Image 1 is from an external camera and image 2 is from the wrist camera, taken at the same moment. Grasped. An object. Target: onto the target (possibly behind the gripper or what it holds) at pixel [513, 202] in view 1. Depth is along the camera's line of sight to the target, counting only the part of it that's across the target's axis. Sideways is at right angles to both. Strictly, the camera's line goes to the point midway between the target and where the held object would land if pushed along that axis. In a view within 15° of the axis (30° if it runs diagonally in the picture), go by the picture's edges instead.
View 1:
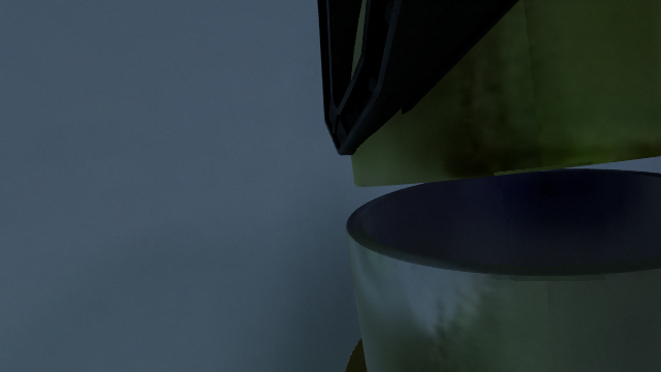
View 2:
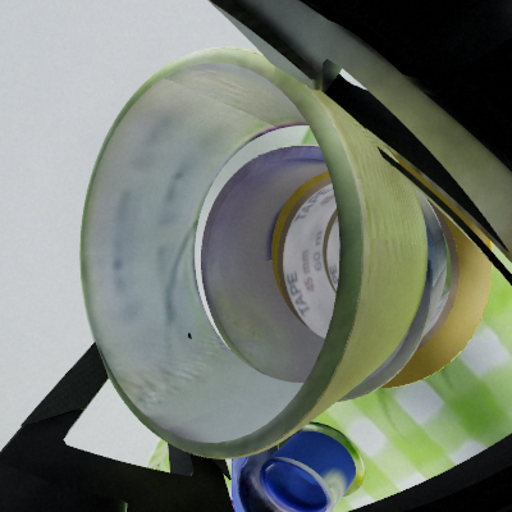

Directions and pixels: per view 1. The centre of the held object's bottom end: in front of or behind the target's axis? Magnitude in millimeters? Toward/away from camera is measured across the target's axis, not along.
Behind, 9.9 mm

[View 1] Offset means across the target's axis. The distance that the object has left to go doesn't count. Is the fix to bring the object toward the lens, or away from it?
Toward the lens, 9.9 mm.

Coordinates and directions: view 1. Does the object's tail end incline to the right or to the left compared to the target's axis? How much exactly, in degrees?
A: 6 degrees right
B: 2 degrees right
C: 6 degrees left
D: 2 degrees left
D

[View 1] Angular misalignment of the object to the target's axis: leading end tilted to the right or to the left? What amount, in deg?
Right, 2 degrees

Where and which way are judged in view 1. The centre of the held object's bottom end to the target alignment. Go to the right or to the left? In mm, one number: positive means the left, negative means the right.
-0.2

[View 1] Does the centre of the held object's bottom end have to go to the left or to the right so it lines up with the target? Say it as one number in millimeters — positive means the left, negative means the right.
-0.2

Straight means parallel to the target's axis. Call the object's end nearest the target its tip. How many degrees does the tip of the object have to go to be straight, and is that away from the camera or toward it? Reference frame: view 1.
8°, away from the camera

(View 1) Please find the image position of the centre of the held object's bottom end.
[509, 167]

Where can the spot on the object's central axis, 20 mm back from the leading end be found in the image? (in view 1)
[500, 92]

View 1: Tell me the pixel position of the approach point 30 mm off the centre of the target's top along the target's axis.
[504, 78]

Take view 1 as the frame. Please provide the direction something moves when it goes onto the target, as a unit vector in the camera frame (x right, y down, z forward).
[0.16, 0.97, 0.17]

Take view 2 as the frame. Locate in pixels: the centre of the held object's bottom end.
[281, 253]

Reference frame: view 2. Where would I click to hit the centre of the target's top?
[295, 282]

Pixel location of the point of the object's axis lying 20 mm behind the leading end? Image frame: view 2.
[235, 253]

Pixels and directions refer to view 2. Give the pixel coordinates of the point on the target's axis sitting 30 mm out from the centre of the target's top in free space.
[231, 307]

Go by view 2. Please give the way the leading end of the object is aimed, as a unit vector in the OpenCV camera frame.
[0.67, -0.01, 0.74]

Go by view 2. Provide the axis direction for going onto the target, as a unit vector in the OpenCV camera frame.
[0.65, -0.16, 0.75]

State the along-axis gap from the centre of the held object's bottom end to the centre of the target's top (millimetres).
7.1 mm

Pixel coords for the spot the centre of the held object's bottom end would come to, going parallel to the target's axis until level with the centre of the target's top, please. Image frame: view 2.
[294, 250]

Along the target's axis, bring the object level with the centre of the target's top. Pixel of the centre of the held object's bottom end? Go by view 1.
[511, 193]

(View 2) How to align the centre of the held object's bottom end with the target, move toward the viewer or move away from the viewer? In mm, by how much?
Away, 3.4 mm

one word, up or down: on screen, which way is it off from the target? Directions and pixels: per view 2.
up

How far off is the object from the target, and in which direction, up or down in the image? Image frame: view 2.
9.3 mm up
